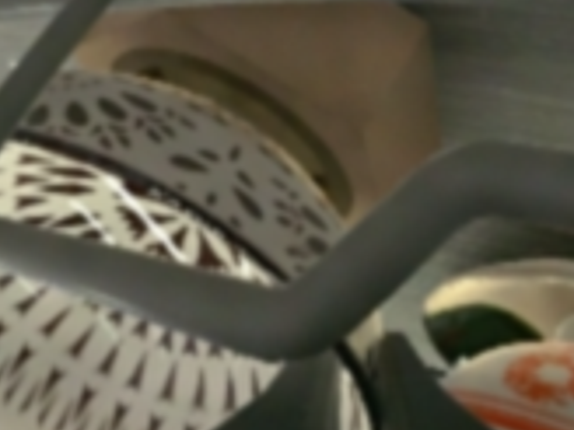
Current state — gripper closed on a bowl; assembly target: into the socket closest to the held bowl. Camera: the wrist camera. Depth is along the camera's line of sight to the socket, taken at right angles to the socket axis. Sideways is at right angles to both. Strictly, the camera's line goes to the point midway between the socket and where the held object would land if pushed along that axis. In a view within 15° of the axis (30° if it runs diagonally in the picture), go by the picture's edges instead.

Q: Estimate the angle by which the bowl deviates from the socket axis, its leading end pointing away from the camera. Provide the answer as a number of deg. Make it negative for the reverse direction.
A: 23

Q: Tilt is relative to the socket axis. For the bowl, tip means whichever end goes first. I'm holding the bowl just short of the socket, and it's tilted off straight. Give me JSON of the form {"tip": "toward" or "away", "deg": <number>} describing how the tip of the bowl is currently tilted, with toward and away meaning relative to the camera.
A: {"tip": "away", "deg": 23}
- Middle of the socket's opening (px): [226, 144]
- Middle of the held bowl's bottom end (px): [203, 176]
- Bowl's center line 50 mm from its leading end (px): [105, 338]
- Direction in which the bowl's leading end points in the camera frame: [0.26, -0.76, 0.60]
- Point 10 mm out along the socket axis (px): [204, 177]
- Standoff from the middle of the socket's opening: 10.0 mm
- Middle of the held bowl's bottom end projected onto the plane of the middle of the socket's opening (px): [225, 142]
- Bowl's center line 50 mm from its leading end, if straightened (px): [88, 362]
